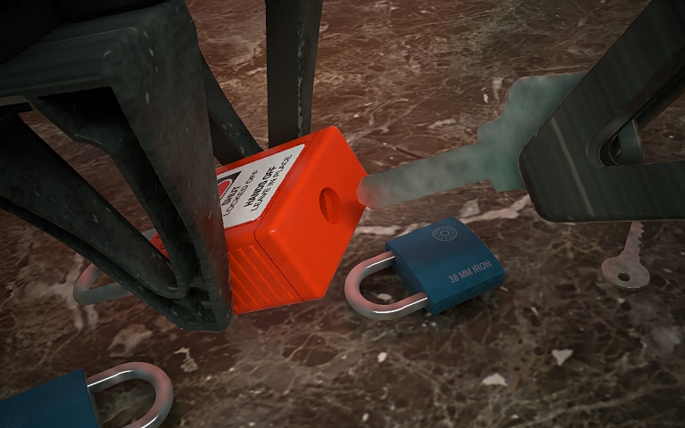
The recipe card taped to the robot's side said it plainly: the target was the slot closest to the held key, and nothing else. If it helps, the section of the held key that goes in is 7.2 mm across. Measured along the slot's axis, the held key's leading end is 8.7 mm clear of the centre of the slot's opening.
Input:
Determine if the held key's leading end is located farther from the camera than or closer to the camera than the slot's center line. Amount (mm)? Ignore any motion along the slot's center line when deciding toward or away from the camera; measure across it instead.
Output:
Closer, 1.6 mm

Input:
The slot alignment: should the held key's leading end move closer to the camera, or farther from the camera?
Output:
Farther

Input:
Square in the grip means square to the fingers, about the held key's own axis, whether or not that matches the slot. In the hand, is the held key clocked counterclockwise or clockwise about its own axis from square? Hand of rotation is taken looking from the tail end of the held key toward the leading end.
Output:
Counterclockwise

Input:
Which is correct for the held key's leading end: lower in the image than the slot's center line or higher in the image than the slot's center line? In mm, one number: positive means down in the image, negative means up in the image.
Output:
-0.3
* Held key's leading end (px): [359, 196]
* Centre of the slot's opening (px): [330, 205]
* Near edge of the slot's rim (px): [320, 208]
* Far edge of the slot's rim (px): [341, 202]
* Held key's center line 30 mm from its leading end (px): [490, 157]
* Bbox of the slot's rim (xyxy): [318, 187, 342, 224]
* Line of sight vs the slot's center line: 56 degrees
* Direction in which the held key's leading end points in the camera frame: [-0.80, 0.22, 0.56]
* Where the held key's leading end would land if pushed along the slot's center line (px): [326, 205]
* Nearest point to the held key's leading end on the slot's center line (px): [363, 196]
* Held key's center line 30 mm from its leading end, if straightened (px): [490, 157]
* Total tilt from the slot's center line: 0 degrees
